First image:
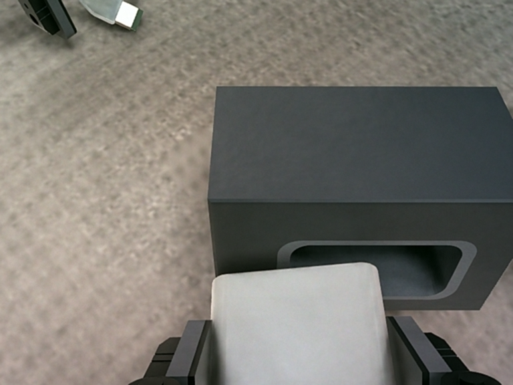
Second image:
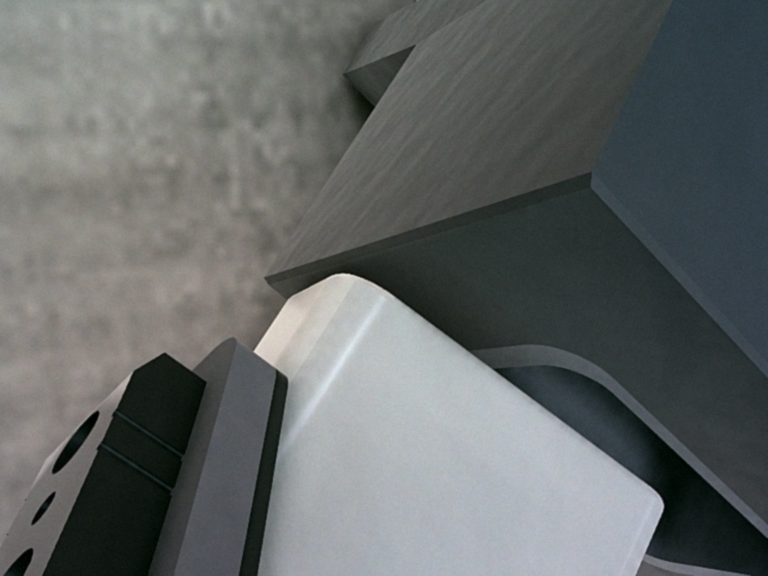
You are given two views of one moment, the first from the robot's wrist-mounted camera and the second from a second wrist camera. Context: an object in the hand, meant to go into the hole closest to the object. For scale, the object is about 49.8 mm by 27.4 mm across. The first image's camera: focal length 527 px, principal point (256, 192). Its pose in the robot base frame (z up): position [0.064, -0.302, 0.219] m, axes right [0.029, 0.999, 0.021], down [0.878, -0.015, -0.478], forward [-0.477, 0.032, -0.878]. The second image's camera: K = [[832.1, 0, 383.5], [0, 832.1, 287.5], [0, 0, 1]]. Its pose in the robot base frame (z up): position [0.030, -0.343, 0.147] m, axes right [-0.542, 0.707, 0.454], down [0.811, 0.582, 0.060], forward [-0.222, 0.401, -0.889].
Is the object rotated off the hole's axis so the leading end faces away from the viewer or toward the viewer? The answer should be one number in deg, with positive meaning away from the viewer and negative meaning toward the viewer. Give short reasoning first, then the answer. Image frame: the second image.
Leading end at (471, 397)
20 mm back along its center line: (392, 541)
If it were straight, that would be at (401, 543)
The difference has a component of 3.3 px away from the viewer
At about 1.94 px/mm, that's 3.3 / 1.94 = 1.7 mm
Its back end leans asin(1.7 / 20) = 5° that way, so its leading end points toward the viewer
Answer: -5
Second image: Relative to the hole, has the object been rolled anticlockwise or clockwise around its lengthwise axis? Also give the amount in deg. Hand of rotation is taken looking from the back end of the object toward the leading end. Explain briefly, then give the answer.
Across its leading end, its midline runs from (312, 282) to (613, 501)
Matched to the hole, that would run from (326, 278) to (591, 497)
So it's rolled about 10° anticlockwise
Answer: anticlockwise, 10°
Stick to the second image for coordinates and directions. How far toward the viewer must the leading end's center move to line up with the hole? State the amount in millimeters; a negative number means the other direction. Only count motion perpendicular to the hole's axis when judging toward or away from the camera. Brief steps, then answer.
The second image: leading end at (471, 397), hole at (616, 478)
The first image: leading end at (296, 287), hole at (371, 272)
Let g be the gap along the axis, d the offset away from the second image's camera, and s the offset to the right in the second image
s ≈ -20.7 mm
In the second image it looks -2.4 mm out along the axis: 0.94 g + 0.35 d + 0.03 s = -2.4
In the first image it looks -23.5 mm across the axis (right is positive): 0.43 d + 0.9 s = -23.5
Solving: g = 2.3 mm, d = -11.3 mm
Answer: -11.3
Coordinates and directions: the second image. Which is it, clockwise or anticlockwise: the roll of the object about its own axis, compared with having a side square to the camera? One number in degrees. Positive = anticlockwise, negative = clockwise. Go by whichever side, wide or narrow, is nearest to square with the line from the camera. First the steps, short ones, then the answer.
Across its leading end, its midline runs from (312, 282) to (613, 501)
Square to the camera, that would run from (302, 303) to (652, 498)
So it's rolled about 24° clockwise
Answer: -24
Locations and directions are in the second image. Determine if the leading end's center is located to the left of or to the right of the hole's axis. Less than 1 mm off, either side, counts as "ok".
left
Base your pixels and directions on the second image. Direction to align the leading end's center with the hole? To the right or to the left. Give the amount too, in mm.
right, 20.7 mm
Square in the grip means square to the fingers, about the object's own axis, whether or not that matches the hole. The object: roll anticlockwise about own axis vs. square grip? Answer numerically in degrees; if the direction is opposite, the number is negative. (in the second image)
+8
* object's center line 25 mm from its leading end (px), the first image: (301, 367)
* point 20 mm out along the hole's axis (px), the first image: (381, 332)
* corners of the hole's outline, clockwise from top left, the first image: (291, 245), (467, 245), (441, 296), (286, 296)
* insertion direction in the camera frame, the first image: [0.00, -0.75, 0.66]
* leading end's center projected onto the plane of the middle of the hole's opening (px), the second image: (478, 381)
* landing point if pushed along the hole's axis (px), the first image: (295, 280)
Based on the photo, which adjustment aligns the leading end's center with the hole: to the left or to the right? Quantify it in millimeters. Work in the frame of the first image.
right, 23.6 mm
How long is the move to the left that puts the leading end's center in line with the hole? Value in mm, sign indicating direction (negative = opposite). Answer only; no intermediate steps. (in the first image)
-23.6
